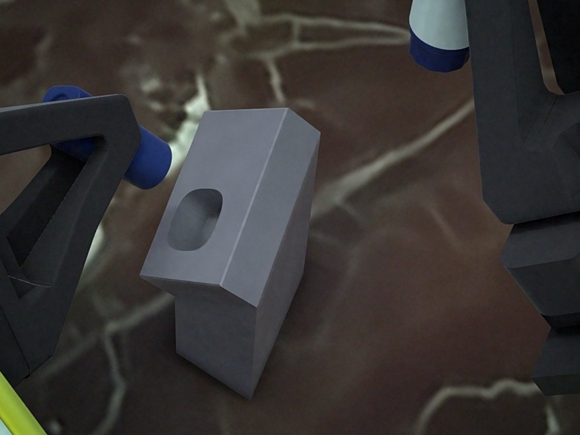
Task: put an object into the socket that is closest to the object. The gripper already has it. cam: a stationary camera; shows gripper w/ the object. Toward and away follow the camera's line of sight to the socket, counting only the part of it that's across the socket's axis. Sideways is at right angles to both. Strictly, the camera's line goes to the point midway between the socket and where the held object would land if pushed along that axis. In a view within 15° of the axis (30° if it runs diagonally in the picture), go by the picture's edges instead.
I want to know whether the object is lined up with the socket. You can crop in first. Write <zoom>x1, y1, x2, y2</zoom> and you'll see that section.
<zoom>70, 100, 270, 300</zoom>
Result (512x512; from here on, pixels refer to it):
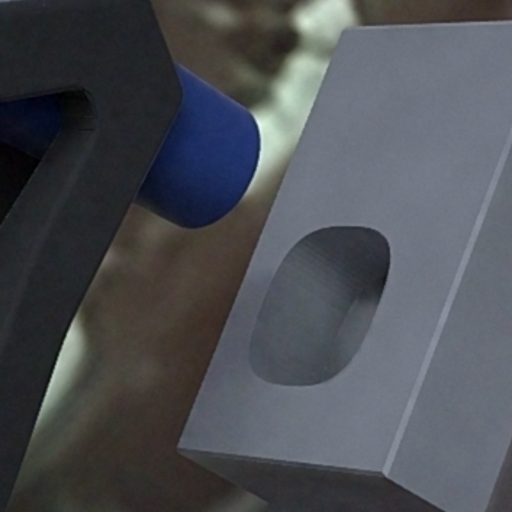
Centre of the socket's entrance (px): (318, 305)
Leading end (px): (211, 166)
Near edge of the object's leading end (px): (249, 190)
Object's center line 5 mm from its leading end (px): (181, 150)
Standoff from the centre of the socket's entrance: 2.49 cm
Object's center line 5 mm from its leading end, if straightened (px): (180, 146)
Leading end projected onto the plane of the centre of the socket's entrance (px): (356, 260)

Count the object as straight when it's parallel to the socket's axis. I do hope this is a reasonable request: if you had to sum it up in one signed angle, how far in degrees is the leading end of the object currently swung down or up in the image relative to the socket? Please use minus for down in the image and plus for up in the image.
+3°

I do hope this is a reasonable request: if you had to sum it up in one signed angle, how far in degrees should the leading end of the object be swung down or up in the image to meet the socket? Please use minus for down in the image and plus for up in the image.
-3°

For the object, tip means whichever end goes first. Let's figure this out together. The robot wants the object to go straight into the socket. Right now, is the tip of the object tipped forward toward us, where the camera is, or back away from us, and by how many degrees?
Back away from us, 6 degrees.

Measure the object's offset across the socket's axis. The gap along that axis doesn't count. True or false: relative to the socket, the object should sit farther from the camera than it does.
True

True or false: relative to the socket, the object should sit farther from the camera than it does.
True

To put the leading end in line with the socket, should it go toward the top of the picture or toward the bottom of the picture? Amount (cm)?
0.70 cm down

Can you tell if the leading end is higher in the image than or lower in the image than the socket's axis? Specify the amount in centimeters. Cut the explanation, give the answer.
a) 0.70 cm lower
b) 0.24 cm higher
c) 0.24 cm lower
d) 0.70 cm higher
d
